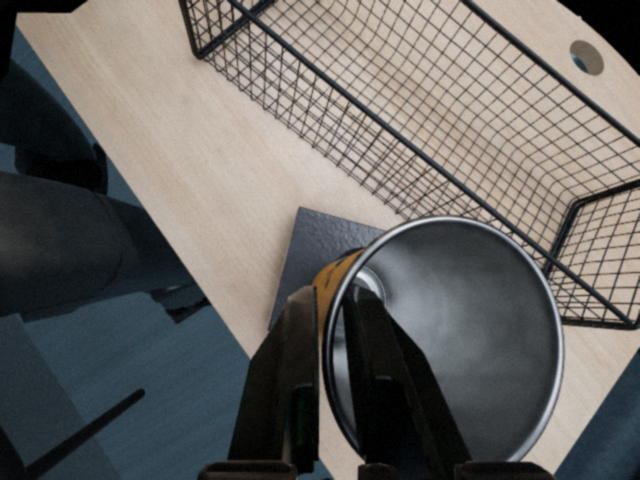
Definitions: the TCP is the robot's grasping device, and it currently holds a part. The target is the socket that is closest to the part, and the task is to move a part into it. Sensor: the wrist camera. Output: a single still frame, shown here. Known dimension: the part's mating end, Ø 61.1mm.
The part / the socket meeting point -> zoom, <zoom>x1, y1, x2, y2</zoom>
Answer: <zoom>250, 170, 520, 440</zoom>
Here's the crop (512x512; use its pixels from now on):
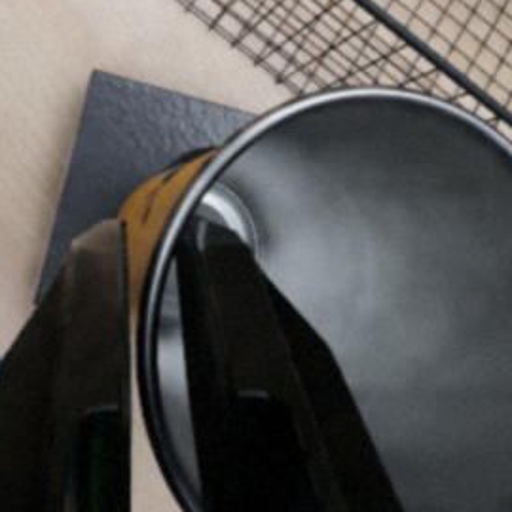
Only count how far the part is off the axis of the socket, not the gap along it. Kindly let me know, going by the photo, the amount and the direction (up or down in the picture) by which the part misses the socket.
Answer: Down, 8 mm
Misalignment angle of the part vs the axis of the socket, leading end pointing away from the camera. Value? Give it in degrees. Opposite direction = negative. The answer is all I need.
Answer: 1
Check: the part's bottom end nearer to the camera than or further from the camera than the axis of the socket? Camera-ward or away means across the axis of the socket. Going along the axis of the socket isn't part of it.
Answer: Nearer
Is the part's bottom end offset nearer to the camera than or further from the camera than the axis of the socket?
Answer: Nearer
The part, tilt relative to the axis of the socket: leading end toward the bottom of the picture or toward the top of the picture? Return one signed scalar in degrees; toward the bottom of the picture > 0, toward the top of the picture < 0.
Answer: -8
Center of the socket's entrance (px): (221, 225)
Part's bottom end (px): (187, 249)
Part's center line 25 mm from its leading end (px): (210, 259)
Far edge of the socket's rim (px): (293, 217)
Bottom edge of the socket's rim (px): (232, 308)
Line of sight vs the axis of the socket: 21°
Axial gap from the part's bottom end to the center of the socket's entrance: 4 mm
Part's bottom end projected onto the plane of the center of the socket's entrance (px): (184, 249)
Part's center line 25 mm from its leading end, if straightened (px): (210, 248)
